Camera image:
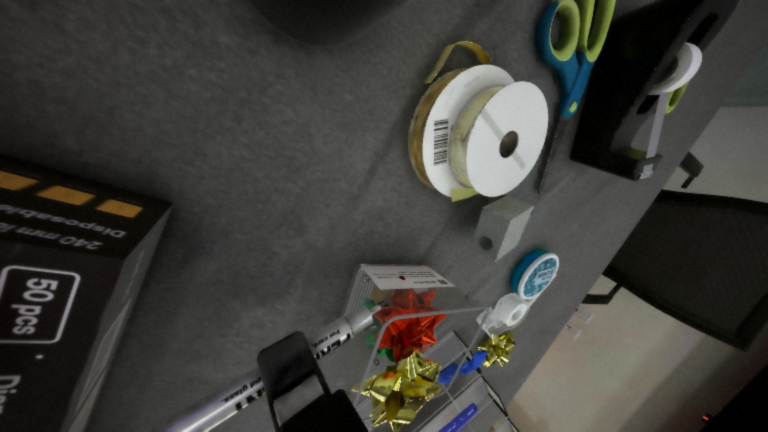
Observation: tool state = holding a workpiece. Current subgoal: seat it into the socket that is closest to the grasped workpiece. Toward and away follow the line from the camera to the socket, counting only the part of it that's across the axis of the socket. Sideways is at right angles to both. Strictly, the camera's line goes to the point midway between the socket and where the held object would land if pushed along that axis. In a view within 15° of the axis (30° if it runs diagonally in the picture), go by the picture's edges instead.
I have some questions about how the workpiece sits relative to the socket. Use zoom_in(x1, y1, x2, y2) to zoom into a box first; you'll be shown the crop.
zoom_in(260, 140, 530, 410)
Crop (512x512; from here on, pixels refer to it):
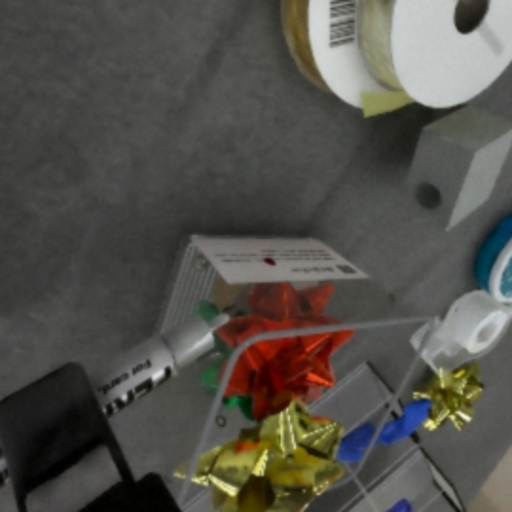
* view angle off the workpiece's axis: 71°
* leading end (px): (228, 315)
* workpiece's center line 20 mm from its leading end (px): (173, 349)

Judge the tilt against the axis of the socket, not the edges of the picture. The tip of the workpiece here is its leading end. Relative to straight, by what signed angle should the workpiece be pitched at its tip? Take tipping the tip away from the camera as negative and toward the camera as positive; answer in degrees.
-6°
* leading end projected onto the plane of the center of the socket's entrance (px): (430, 186)
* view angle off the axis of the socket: 38°

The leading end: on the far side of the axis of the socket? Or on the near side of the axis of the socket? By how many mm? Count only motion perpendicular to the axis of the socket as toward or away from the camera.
5 mm to the near side

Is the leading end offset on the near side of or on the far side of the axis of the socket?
near side
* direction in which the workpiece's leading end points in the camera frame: [0.82, -0.32, 0.48]
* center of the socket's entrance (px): (427, 195)
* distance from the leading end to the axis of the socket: 5 mm
